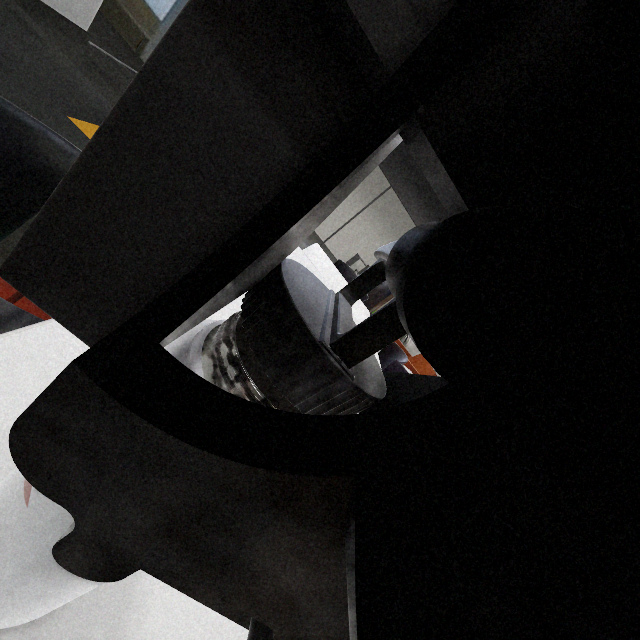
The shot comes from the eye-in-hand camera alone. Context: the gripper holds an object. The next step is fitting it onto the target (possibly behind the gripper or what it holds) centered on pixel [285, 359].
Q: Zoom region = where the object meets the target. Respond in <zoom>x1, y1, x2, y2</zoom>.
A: <zoom>150, 210, 440, 500</zoom>
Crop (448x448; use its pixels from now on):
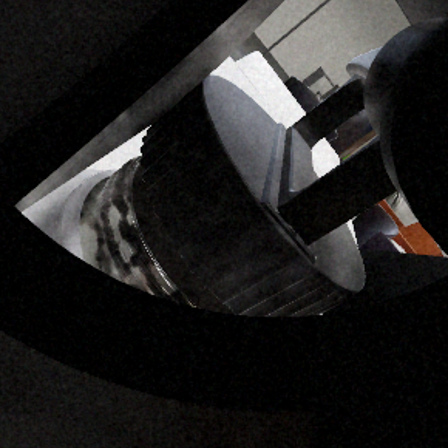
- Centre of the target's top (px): (209, 231)
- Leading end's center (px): (231, 217)
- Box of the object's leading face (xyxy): [138, 122, 304, 332]
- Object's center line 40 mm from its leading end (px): (347, 133)
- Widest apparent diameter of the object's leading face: 247 px
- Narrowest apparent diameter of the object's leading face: 104 px
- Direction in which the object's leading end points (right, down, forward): [-0.77, 0.57, 0.28]
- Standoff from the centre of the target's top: 6.9 mm
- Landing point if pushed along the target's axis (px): (214, 230)
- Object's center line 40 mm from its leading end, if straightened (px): (347, 134)
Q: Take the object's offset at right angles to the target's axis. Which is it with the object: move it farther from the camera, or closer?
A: Move it closer to the camera, 2.6 mm.
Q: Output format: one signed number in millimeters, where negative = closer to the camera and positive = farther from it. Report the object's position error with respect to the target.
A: 2.6
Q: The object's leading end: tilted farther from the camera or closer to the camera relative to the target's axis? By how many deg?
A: Closer, 0.9°
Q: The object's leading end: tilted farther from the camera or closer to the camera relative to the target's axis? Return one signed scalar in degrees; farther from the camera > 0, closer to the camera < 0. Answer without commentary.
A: -0.9
